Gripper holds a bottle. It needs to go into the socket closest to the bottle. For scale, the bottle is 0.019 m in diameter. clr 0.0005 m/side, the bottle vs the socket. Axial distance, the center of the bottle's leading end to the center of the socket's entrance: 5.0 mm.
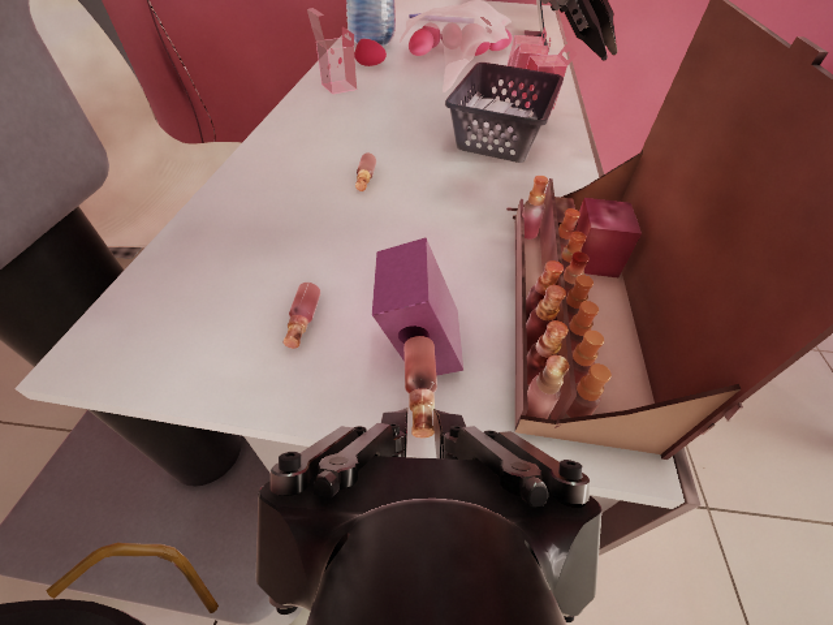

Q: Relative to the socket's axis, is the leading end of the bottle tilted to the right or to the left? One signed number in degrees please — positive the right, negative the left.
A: -1.2
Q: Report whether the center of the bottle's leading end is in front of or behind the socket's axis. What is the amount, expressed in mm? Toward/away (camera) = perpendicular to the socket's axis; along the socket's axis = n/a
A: 1.6 mm behind
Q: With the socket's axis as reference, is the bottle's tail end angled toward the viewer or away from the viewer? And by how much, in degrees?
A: 0.8° away
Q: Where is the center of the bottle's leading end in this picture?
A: [419, 343]
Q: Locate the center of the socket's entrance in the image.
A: [413, 335]
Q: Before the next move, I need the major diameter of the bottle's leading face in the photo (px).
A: 29
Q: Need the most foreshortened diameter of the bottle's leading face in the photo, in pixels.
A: 17
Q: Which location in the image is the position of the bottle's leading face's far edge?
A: [419, 351]
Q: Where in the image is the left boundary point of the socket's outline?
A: [397, 336]
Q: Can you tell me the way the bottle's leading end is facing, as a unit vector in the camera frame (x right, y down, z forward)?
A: [-0.03, -0.77, 0.64]
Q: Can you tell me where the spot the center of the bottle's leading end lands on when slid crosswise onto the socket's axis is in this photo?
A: [413, 342]
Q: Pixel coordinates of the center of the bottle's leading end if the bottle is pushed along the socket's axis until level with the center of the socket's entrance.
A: [418, 337]
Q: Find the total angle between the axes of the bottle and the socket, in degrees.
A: 1.5
